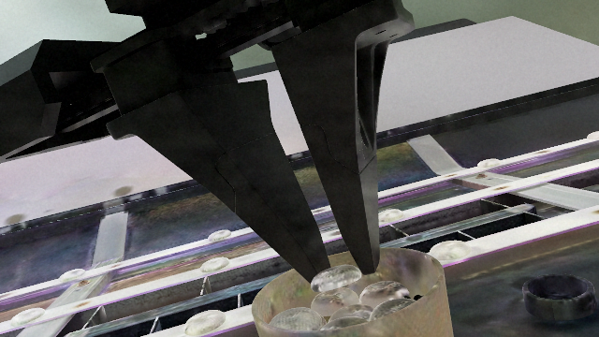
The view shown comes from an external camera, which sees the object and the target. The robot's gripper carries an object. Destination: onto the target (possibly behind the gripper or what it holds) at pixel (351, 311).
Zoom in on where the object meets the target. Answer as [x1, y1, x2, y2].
[280, 237, 380, 337]
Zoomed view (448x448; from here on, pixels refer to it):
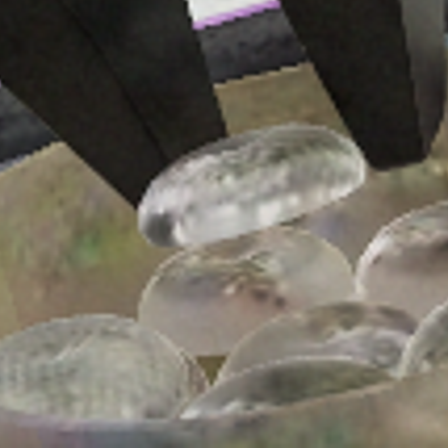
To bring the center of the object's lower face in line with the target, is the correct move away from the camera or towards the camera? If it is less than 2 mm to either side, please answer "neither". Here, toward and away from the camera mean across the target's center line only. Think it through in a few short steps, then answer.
Lower end at (256, 206), target at (320, 331)
Gap along the axis ≈ 6.9 mm
Pushed straight on, it lands at (279, 302)
Its miss has a component of 37.4 px away from the camera
Scale that way ≈ 6.57 px/mm
Offset = 37.4 / 6.57 = 5.7 mm
Answer: Towards
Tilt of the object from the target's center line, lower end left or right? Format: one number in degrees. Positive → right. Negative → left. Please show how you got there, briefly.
Lower end at (256, 206)
10 mm back along its center line: (211, 61)
If it were straight, that would be at (222, 64)
The difference has a component of 9.7 px left
At about 15.07 px/mm, that's 9.7 / 15.07 = 0.6 mm
Its tail end leans asin(0.6 / 10) = 3° that way, so its lower end points right
Answer: 3
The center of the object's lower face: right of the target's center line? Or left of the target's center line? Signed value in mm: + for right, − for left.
-2.1
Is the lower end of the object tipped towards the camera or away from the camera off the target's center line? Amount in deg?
11 degrees towards
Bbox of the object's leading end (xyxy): [143, 167, 370, 248]
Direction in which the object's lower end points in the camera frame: [0.29, 0.95, -0.07]
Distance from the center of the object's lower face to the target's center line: 6.1 mm
